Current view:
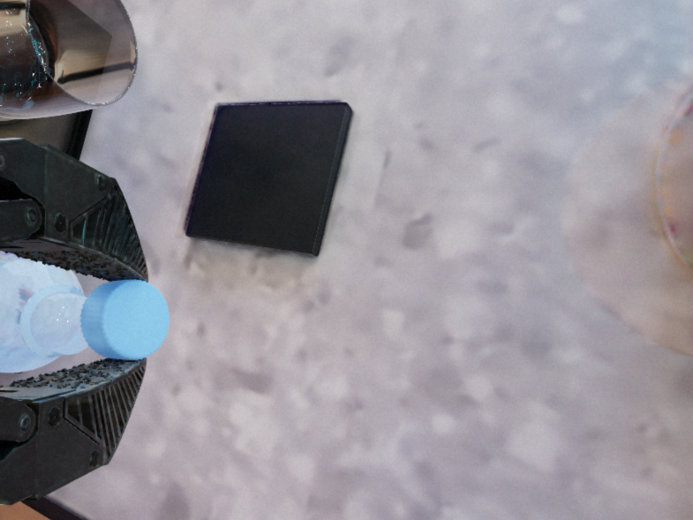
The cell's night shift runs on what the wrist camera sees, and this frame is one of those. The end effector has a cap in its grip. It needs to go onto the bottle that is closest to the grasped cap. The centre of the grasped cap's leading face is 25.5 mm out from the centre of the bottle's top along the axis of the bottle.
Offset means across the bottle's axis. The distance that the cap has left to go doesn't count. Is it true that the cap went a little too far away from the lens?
No
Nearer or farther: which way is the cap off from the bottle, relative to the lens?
Nearer
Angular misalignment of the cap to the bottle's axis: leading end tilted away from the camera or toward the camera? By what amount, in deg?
Away, 8.9°
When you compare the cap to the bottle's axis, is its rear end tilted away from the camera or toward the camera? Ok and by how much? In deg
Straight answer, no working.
Toward, 8.9°
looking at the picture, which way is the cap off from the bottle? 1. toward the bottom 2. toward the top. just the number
2
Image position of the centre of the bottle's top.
(74, 325)
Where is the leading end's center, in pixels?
(116, 319)
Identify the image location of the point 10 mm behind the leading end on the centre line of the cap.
(132, 319)
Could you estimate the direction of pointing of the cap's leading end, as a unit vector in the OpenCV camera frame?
[-0.82, 0.02, 0.57]
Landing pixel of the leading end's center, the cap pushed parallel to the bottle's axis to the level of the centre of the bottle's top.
(74, 308)
